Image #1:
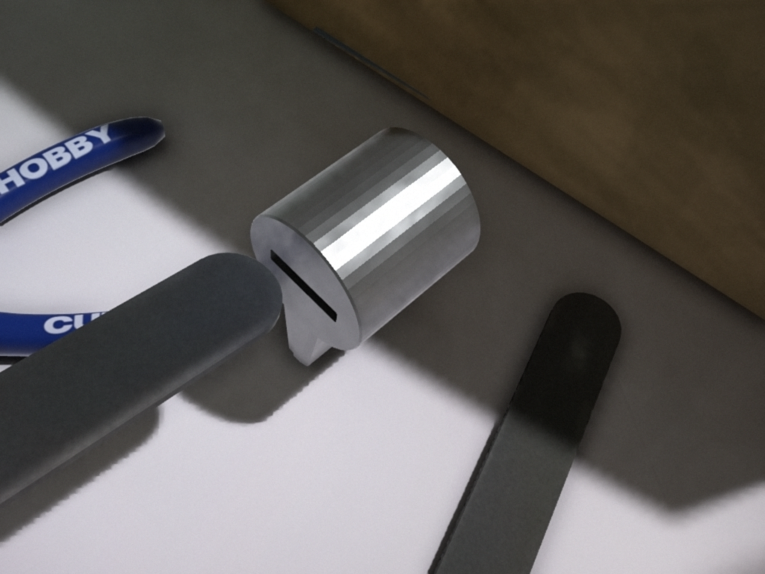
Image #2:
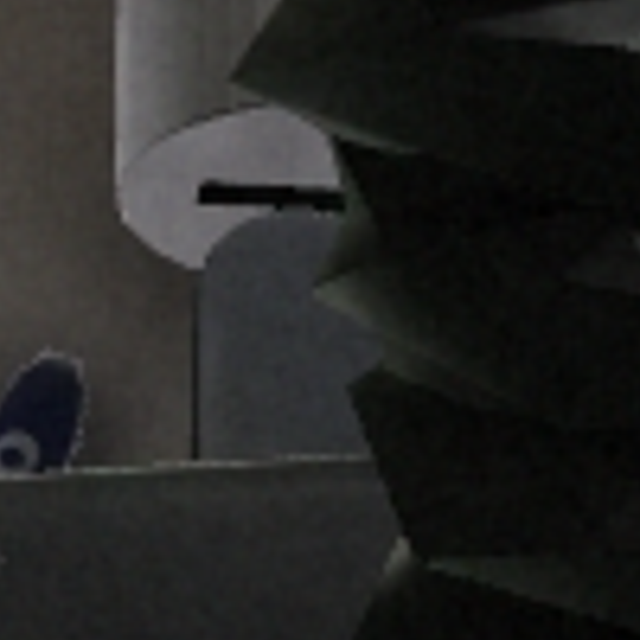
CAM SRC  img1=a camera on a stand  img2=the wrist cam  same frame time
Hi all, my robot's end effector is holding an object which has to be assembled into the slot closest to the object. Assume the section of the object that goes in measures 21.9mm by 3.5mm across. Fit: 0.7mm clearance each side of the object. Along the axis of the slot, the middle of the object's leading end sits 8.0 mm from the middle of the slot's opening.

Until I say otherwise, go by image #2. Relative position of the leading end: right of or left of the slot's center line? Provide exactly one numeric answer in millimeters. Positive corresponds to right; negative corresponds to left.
-0.6

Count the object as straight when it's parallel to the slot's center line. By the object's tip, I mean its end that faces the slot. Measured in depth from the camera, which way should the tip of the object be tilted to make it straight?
Toward the camera

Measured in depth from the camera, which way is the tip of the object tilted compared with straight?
Away from the camera

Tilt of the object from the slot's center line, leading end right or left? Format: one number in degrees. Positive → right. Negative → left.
0

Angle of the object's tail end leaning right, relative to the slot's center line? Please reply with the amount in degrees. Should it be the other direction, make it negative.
0

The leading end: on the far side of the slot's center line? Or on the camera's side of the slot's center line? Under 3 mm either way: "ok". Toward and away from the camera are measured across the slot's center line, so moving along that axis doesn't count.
Camera's side

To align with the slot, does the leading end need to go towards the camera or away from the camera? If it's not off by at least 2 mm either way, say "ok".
Away
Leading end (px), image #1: [270, 274]
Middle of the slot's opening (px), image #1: [303, 285]
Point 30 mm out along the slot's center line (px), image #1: [201, 362]
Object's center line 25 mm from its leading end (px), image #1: [176, 331]
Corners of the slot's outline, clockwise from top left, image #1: [270, 248], [337, 313], [335, 323], [270, 258]
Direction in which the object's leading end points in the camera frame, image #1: [0.70, -0.48, 0.53]
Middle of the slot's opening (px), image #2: [313, 198]
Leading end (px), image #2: [308, 218]
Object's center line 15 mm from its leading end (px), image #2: [312, 350]
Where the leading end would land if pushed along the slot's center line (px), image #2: [305, 144]
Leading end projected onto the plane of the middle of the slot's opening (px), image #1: [297, 254]

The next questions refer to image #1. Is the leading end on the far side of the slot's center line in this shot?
No

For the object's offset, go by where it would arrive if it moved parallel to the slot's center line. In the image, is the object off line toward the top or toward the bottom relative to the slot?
Toward the top

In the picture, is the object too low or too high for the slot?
It's too high in the picture.
